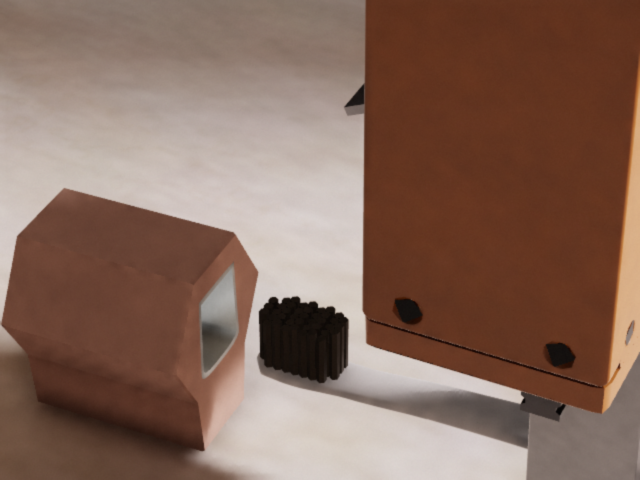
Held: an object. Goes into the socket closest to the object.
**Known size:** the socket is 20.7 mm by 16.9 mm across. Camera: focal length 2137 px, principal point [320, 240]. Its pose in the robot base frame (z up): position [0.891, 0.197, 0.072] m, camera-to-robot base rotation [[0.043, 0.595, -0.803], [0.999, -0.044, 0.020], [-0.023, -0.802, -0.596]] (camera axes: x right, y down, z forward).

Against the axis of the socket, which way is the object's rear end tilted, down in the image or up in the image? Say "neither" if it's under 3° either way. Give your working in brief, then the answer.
Leading end at [260, 331]
50 mm back along its center line: [463, 391]
If it were straight, that would be at [464, 388]
The difference has a component of 2.7 px down in the image
At about 4.56 px/mm, that's 2.7 / 4.56 = 0.6 mm
Its rear end leans asin(0.6 / 50) = 1° that way, so its leading end points up in the image
Final answer: neither
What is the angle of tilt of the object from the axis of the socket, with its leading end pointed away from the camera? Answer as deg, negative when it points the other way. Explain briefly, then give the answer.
If it were straight, the object would be seen about 69° from end-on
It's seen about 68° from end-on
Its rear end leans 69 - 68 = 1° closer to the camera, so its leading end points farther from the camera
Final answer: 1
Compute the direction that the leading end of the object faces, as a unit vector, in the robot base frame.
[-0.47, -0.88, 0.01]
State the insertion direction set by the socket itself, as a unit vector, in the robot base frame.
[-0.46, -0.89, 0.00]
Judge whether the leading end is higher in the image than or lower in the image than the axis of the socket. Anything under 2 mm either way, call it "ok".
ok
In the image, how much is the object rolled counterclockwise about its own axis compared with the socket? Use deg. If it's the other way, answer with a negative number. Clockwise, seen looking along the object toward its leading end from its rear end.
-1
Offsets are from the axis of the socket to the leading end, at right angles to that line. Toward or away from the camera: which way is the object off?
Toward the camera
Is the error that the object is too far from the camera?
No
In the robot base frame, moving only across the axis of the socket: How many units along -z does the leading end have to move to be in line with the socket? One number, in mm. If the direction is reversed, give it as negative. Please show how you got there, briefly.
Move down in the image ≈ 0.4 mm, along [0.60, -0.31, -0.74]
Move farther from the camera ≈ 3.8 mm, along [-0.65, 0.34, -0.68]
z: 0.4 × -0.74 + 3.8 × -0.68 = -2.9 mm
Final answer: 2.9
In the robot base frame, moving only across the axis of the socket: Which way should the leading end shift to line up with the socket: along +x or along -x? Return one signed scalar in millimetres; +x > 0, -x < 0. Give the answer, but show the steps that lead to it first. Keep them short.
Move down in the image ≈ 0.4 mm, along [0.60, -0.31, -0.74]
Move farther from the camera ≈ 3.8 mm, along [-0.65, 0.34, -0.68]
x: 0.4 × 0.6 + 3.8 × -0.65 = -2.2 mm
Final answer: -2.2
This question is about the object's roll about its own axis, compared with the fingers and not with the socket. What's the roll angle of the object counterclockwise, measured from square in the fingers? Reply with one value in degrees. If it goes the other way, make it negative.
-2
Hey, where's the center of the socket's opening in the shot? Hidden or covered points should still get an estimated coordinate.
[218, 321]
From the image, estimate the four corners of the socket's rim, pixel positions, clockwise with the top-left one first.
[233, 266], [237, 335], [204, 377], [199, 307]
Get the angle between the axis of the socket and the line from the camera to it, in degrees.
67°
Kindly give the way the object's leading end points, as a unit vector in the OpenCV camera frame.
[-0.90, -0.25, 0.35]
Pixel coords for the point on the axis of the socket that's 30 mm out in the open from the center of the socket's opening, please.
[336, 354]
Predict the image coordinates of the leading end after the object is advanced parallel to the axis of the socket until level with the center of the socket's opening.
[213, 318]
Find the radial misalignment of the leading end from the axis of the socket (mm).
3.8 mm
